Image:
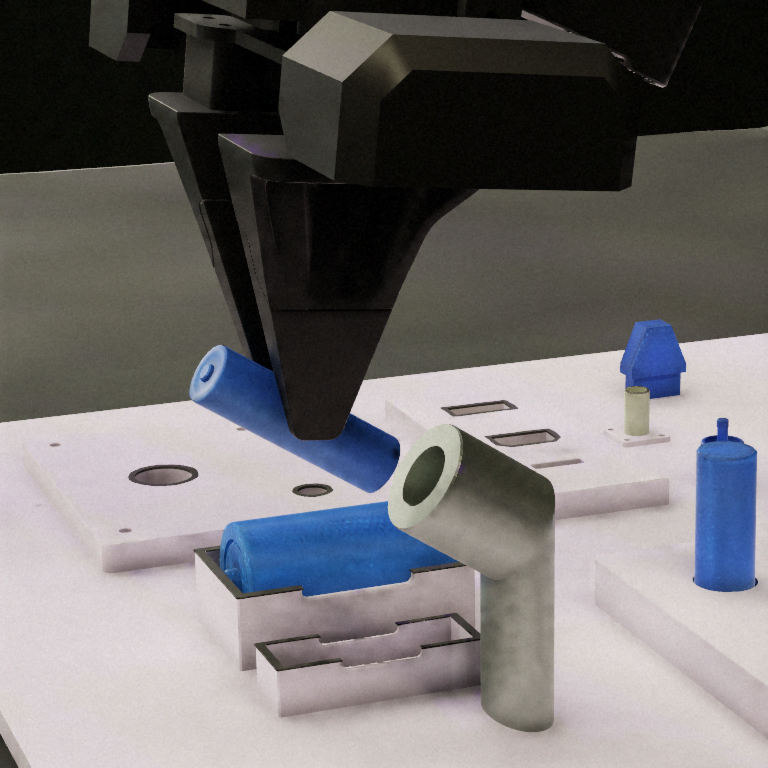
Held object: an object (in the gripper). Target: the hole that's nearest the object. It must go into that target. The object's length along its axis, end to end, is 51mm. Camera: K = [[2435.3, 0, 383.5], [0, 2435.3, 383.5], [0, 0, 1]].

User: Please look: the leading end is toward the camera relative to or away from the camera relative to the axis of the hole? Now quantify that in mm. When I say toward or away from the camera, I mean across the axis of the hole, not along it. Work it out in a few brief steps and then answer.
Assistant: Leading end at (382, 466), hole at (423, 475)
Gap along the axis ≈ 11.6 mm
Pushed straight in, it lands at (421, 487)
Its miss has a component of 4.0 px toward the camera
Scale that way ≈ 1.97 px/mm
Offset = 4.0 / 1.97 = 2.0 mm
So: 2.0 mm toward
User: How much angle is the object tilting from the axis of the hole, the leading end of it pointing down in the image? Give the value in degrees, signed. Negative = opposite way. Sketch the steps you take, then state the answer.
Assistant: Leading end at (382, 466)
50 mm back along its center line: (207, 373)
If it were straight, that would be at (207, 370)
The difference has a component of 3.3 px down in the image
At about 4.48 px/mm, that's 3.3 / 4.48 = 0.7 mm
Its tail end leans asin(0.7 / 50) = 1° that way, so its leading end points up in the image
So: -1
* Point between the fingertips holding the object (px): (295, 426)
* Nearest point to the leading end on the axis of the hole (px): (384, 454)
